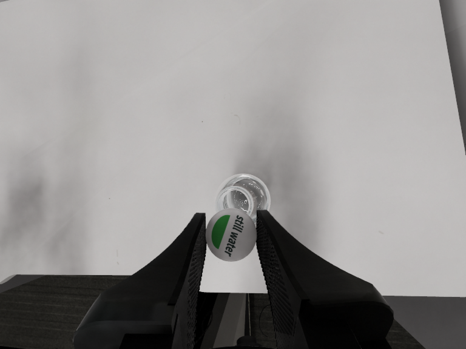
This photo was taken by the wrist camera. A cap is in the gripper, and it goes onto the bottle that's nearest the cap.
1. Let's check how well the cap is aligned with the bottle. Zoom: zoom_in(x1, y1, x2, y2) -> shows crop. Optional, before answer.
zoom_in(160, 120, 320, 280)
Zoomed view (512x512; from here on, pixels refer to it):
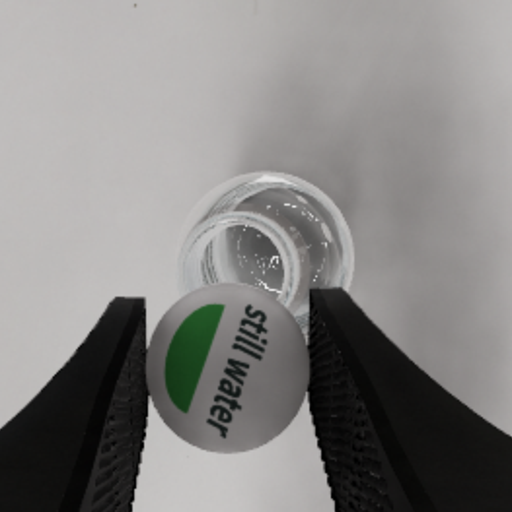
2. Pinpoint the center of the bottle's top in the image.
(233, 273)
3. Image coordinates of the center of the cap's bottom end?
(228, 359)
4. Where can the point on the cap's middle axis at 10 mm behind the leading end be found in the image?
(227, 365)
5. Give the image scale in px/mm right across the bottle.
4.6
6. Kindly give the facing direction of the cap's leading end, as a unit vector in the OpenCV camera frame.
[-0.01, 0.18, 0.98]
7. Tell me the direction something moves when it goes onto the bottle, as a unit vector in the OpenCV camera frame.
[0.14, 0.09, 0.99]
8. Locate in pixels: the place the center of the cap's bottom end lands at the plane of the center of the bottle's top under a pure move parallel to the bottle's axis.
(232, 353)
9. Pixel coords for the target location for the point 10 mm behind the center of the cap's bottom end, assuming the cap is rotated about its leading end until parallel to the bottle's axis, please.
(220, 370)
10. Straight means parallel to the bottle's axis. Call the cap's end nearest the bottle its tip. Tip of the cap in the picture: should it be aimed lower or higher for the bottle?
higher
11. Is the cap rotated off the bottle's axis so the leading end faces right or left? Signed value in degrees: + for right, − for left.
-8
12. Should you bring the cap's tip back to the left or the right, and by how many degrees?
The right, 8°
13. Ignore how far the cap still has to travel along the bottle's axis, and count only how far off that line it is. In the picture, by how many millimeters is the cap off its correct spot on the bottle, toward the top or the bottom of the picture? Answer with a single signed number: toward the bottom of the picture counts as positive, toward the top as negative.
+17.0 mm
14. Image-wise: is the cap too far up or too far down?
Too far down
